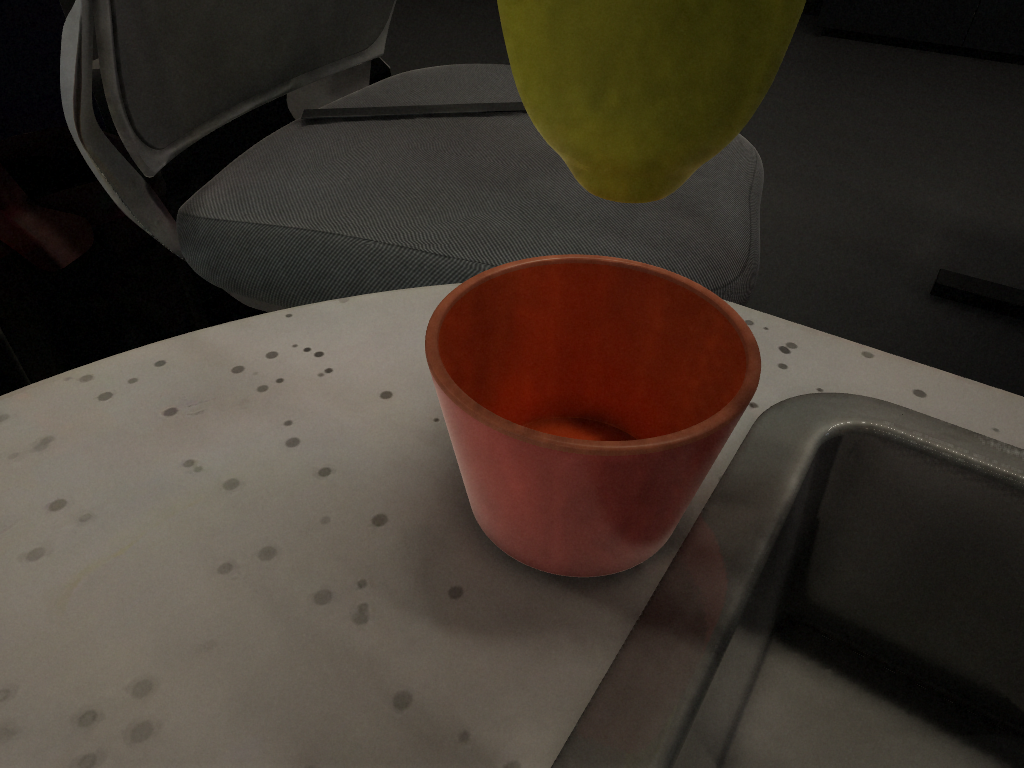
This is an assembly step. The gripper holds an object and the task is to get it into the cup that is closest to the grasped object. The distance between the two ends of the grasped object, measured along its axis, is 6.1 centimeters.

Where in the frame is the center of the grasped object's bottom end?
(629, 195)

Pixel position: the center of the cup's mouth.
(590, 332)

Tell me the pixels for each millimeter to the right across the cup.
5.7

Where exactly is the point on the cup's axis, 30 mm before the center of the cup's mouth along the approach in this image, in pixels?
(609, 164)

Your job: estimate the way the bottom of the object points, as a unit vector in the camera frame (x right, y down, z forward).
[0.03, 0.80, 0.59]

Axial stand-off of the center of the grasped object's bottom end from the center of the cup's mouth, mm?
26.3 mm

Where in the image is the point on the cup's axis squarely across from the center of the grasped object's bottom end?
(606, 188)

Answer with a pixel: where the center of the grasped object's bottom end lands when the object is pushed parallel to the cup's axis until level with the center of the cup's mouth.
(609, 340)

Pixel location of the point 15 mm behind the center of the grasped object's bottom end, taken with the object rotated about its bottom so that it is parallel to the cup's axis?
(643, 87)

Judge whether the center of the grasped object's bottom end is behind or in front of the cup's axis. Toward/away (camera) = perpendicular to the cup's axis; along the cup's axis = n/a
In front

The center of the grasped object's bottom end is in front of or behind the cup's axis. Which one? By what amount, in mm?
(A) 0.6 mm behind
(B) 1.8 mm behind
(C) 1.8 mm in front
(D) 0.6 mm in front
C

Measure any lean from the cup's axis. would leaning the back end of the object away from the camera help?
no

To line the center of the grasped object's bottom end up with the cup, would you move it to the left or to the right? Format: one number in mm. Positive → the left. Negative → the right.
+3.4
